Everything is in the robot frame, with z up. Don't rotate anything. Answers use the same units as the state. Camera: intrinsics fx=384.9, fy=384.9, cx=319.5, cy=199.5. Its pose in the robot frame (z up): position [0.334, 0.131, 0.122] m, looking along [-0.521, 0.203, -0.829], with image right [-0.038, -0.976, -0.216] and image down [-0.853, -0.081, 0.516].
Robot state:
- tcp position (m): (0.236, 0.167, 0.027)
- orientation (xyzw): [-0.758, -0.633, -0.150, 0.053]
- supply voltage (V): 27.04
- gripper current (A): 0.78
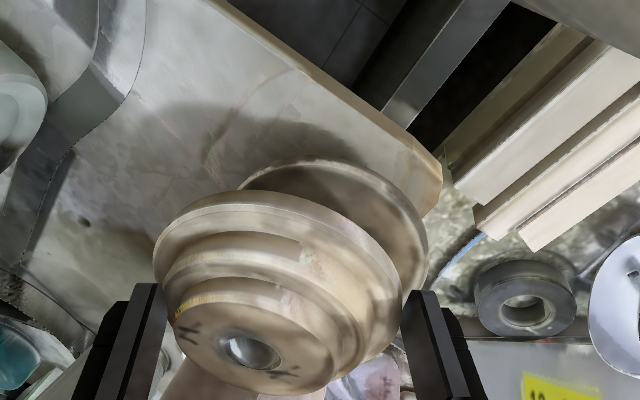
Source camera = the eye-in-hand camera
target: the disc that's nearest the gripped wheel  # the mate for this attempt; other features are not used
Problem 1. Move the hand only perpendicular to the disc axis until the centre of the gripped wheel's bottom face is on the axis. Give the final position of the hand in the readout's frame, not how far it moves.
(0.233, 0.156, 0.027)

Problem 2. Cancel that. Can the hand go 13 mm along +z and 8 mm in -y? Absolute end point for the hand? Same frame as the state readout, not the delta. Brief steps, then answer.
Now at (0.236, 0.167, 0.027)
Move by (0.000, -0.008, 0.013)
x: 0.236 + 0.000 = 0.236
y: 0.167 - 0.008 = 0.159
z: 0.027 + 0.013 = 0.040
Final answer: (0.236, 0.159, 0.040)
